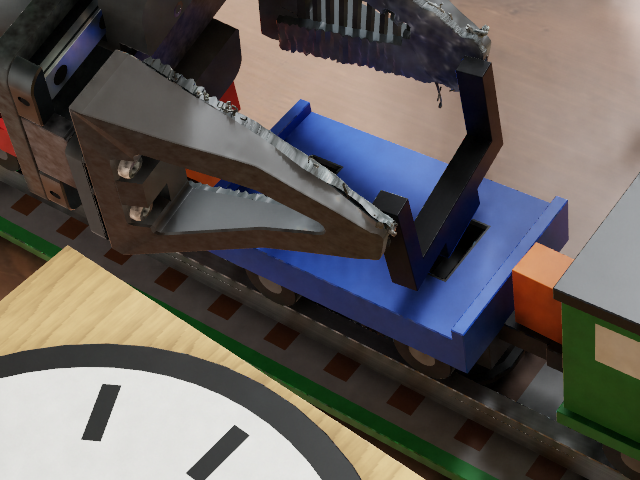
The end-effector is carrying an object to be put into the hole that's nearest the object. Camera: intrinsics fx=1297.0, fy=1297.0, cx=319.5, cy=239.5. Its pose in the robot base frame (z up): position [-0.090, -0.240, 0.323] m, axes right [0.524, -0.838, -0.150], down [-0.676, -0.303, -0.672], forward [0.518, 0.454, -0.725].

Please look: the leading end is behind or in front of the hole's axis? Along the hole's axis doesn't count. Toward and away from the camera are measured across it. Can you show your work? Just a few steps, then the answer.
Leading end at [453, 230], hole at [450, 246]
Gap along the axis ≈ 3.9 mm
Pushed straight in, it lands at [454, 239]
Its miss has a component of 6.0 px away from the viewer
Scale that way ≈ 2.61 px/mm
Offset = 6.0 / 2.61 = 2.3 mm
So: behind

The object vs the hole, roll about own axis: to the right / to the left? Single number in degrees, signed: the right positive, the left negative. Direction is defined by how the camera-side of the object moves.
+5

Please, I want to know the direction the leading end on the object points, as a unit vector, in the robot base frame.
[0.13, 0.01, -0.99]

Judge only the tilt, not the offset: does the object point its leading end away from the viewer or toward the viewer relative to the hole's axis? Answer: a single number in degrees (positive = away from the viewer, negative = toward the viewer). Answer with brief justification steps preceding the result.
Leading end at [453, 230]
30 mm back along its center line: [439, 163]
If it were straight, that would be at [444, 153]
The difference has a component of 8.9 px toward the viewer
At about 2.63 px/mm, that's 8.9 / 2.63 = 3.4 mm
Its back end leans asin(3.4 / 30) = 7° that way, so its leading end points away from the viewer
So: +7

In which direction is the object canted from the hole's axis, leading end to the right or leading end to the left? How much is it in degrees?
right, 3°

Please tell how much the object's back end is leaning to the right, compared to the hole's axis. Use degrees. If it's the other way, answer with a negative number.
-3

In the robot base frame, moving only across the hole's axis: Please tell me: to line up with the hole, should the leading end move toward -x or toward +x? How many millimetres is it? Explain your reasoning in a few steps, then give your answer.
Move to the right ≈ -1.2 mm, along [0.54, -0.84, 0.00]
Move away from the viewer ≈ -2.3 mm, along [0.84, 0.54, 0.00]
x: -1.2 × 0.54 + -2.3 × 0.84 = -2.6 mm
So: -x, 2.6 mm

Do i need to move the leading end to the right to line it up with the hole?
no

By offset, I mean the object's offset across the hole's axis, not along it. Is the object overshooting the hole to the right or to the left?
right

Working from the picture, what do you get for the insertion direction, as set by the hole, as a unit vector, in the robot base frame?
[0.00, 0.00, -1.00]

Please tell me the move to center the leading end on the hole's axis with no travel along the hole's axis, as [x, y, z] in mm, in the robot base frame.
[-2.6, -0.2, 0.0]
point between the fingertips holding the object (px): [434, 150]
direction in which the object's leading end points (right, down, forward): [0.20, 0.58, 0.79]
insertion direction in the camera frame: [0.15, 0.67, 0.73]
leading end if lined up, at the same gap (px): [449, 236]
